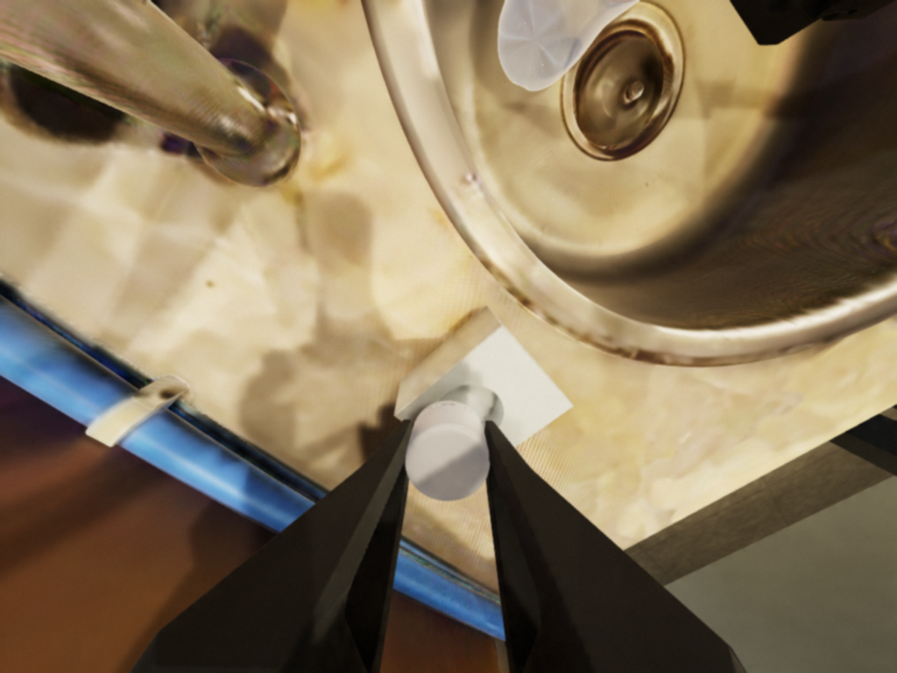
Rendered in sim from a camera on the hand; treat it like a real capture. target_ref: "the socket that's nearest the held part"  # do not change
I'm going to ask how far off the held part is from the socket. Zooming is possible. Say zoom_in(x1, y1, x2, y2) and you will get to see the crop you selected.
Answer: zoom_in(280, 320, 510, 550)
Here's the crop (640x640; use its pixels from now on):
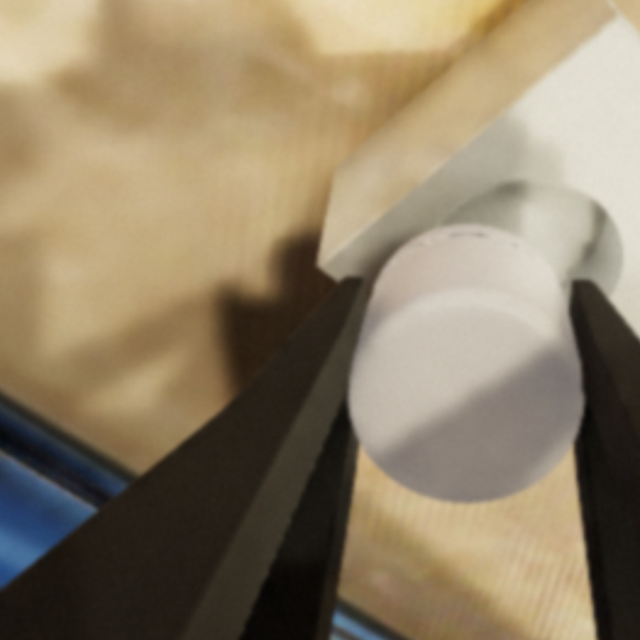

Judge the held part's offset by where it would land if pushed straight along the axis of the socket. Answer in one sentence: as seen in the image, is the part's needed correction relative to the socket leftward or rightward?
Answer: Its needed correction is rightward.

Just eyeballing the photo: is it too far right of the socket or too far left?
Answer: It's too far left.

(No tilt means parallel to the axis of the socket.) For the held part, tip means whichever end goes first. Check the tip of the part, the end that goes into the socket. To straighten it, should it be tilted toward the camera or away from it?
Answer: Toward the camera

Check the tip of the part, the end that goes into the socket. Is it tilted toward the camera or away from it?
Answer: Away from it

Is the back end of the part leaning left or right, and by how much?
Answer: Left, 2°

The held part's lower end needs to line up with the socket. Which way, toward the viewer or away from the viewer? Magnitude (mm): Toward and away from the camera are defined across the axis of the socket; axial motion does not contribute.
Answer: away, 2 mm

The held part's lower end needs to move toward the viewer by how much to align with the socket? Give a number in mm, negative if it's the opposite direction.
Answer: -2

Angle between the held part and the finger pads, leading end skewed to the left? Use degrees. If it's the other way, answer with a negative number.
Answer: 1
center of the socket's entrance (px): [523, 266]
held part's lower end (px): [467, 314]
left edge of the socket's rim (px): [422, 282]
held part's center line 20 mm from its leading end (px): [466, 397]
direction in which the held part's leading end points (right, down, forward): [0.01, -0.17, 0.99]
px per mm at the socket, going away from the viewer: 4.7
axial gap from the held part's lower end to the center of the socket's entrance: 12 mm
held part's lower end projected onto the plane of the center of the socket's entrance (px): [463, 266]
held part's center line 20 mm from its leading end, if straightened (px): [477, 422]
